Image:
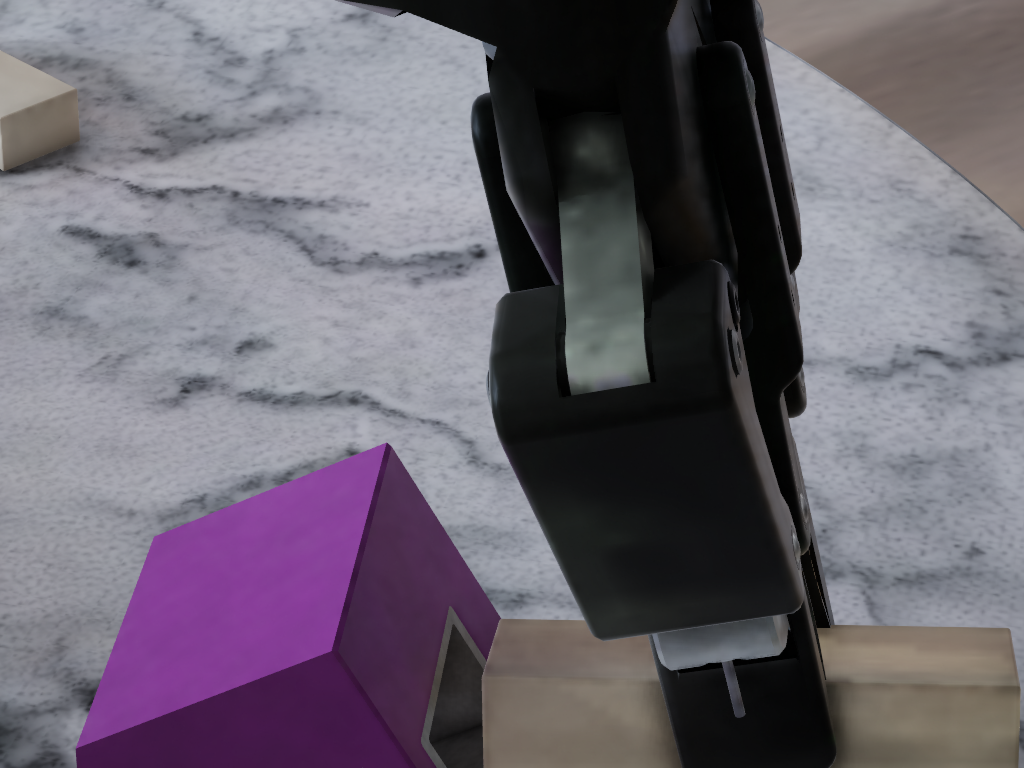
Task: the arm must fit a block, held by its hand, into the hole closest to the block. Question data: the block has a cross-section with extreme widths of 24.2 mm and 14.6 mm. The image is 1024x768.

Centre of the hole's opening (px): (471, 726)
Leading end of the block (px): (491, 693)
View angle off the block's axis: 84°
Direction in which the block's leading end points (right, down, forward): [-0.99, -0.01, 0.10]
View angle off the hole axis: 68°
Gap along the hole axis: 5.2 mm
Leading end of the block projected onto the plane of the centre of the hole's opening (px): (460, 704)
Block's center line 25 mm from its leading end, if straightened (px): (644, 637)
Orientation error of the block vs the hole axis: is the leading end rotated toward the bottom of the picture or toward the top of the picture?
Up
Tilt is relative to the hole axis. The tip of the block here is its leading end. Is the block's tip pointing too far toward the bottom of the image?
No
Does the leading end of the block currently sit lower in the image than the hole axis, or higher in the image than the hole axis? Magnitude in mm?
3.5 mm higher
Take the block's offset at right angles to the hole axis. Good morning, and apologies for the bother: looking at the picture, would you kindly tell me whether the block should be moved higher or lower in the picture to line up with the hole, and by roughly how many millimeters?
Lower, by 3.5 mm
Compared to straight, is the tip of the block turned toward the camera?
Yes
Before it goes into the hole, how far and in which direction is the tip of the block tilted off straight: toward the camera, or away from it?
15° toward the camera
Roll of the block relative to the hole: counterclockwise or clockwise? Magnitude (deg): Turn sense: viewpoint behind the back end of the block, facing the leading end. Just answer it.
16° clockwise
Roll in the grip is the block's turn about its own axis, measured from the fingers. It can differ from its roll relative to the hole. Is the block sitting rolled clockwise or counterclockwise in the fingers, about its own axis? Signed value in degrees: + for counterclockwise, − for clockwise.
-15
